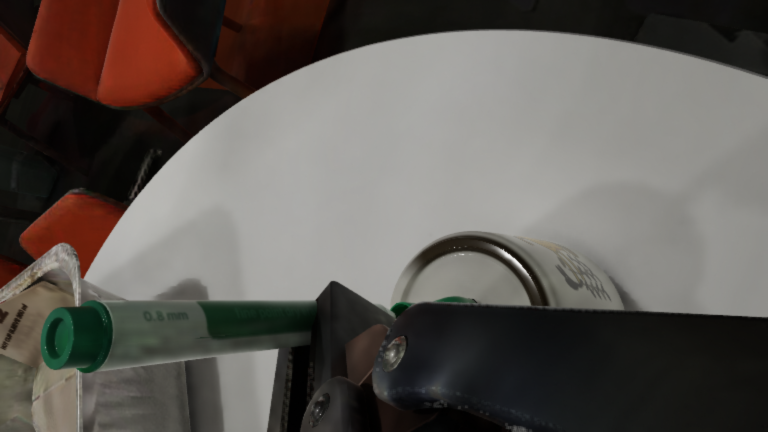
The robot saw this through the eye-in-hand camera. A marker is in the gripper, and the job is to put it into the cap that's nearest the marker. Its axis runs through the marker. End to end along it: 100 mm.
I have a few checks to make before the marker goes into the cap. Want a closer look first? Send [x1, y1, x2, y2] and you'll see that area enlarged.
[360, 280, 460, 380]
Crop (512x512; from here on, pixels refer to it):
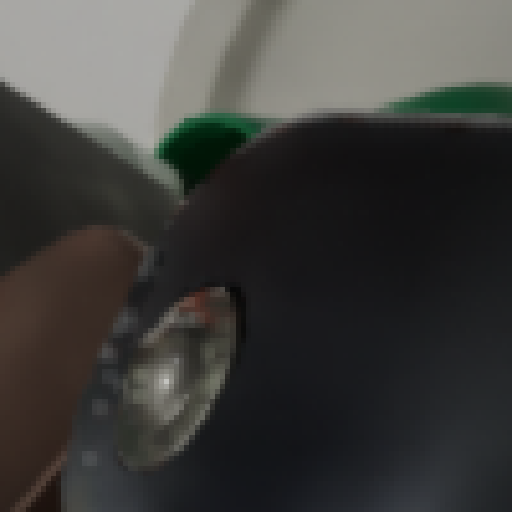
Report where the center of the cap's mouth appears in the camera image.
[210, 199]
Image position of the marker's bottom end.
[201, 186]
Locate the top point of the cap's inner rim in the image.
[213, 122]
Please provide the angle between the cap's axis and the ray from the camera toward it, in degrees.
32.4°
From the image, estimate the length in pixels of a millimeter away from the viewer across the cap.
13.7
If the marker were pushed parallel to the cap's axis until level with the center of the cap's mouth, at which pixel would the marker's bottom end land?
[218, 187]
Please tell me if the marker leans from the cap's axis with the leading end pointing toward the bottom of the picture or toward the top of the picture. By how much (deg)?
Unclear from this view: somewhere between 8.0° up and 22.0° down. I'd look again from closer, or from another side.
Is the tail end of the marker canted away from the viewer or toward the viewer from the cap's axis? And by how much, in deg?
Hard to tell from this view: somewhere between 8.0° toward and 21.0° away. I'd look again from closer, or from another side.
